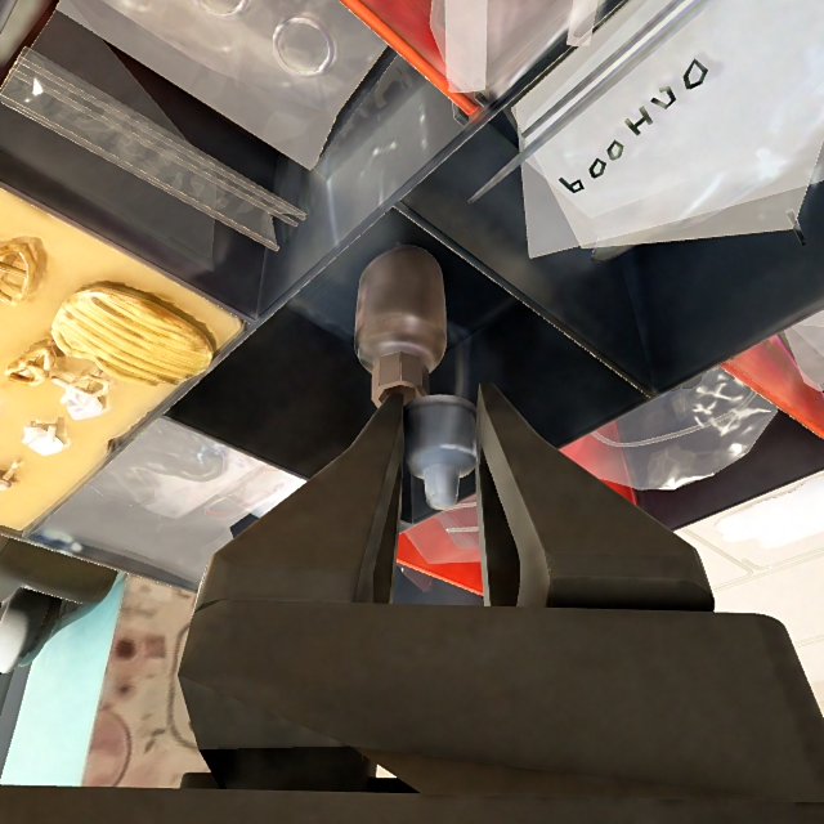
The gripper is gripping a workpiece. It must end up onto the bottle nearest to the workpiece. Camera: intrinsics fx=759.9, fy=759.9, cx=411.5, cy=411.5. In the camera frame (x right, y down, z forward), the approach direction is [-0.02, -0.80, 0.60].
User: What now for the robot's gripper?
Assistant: Tilt the workpiece's tail end 7.0 deg closer to the camera, pivoting on its leading end. Shift the workpiece 8.2 mm left and 1.4 mm closer to the camera. Then slide it straight on.
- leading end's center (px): (438, 413)
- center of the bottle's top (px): (400, 398)
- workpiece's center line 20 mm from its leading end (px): (441, 496)
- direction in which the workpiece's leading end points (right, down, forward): [-0.01, -0.86, 0.50]
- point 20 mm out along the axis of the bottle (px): (401, 475)
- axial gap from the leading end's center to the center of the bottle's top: 3.2 mm
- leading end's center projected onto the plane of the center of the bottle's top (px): (437, 401)
